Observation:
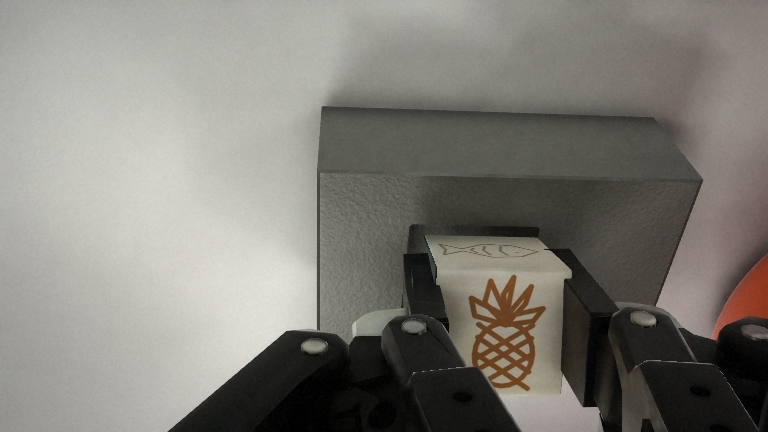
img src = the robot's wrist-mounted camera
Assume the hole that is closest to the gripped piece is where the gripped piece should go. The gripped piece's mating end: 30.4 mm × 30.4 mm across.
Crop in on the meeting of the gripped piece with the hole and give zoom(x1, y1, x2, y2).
zoom(320, 92, 660, 432)
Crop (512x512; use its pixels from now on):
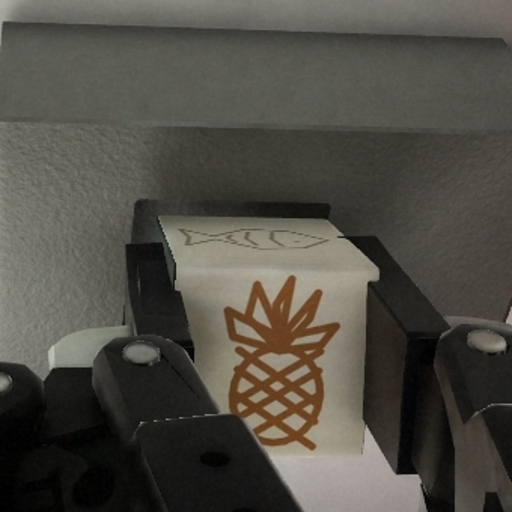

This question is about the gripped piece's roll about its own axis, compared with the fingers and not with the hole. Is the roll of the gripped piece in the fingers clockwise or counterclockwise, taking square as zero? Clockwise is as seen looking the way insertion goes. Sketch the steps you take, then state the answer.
Across its leading end, its midline runs from [151, 297] to [321, 301]
Square in the fingers, that would run from [151, 300] to [321, 298]
So it's rolled about 2° clockwise
Answer: Clockwise

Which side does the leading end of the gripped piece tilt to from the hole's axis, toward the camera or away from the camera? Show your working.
If it were straight, the gripped piece would be seen about 42° from end-on
It's seen about 20° from end-on
Its back end leans 42 - 20 = 22° toward the camera, so its leading end points away from the camera
Answer: Away

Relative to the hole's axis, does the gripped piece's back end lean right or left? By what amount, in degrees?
5° right

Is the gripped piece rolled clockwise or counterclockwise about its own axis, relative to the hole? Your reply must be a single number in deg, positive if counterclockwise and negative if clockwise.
0

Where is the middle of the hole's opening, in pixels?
[221, 278]

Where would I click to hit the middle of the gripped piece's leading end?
[236, 299]

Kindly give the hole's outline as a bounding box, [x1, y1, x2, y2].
[120, 199, 331, 348]

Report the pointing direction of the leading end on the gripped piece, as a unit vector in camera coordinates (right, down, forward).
[-0.04, -0.20, 0.98]

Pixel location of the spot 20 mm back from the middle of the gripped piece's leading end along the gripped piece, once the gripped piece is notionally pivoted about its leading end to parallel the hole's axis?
[256, 381]

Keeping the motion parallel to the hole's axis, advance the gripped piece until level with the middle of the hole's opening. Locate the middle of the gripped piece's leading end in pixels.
[231, 275]
